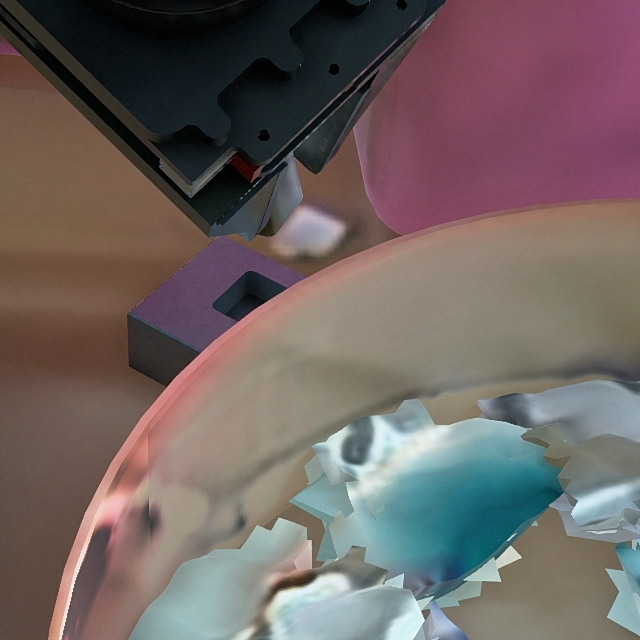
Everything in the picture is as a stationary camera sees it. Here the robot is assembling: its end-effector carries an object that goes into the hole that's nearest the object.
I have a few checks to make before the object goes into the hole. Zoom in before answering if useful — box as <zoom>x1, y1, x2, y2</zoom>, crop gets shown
<zoom>150, 150, 400, 400</zoom>
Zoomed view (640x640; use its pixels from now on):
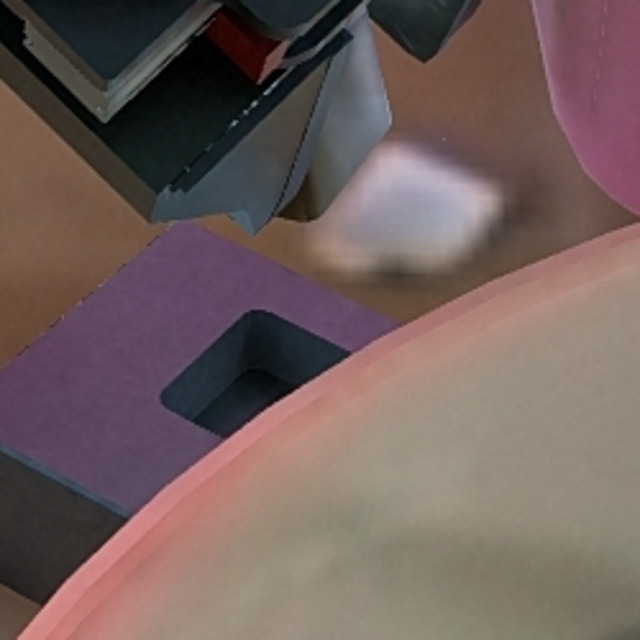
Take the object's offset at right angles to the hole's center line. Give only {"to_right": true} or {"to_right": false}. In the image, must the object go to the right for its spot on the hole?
{"to_right": true}
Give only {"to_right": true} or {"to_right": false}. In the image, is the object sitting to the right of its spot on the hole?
{"to_right": false}
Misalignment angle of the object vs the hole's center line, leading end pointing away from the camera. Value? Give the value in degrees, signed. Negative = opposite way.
-4
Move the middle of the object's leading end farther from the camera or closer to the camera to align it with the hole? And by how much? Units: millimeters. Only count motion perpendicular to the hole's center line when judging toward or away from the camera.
Closer, 1 mm
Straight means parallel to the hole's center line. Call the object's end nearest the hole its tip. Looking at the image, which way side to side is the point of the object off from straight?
Right
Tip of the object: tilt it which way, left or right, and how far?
13° to the left
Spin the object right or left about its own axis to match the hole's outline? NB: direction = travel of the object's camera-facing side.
Left
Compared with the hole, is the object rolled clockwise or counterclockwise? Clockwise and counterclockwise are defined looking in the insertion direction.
Counterclockwise
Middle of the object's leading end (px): (271, 153)
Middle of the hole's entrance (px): (286, 394)
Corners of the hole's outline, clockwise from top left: (147, 399), (255, 304), (424, 388), (319, 488)
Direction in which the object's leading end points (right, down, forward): [0.16, 0.77, 0.62]
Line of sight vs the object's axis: 57°
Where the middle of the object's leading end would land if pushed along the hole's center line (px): (261, 389)
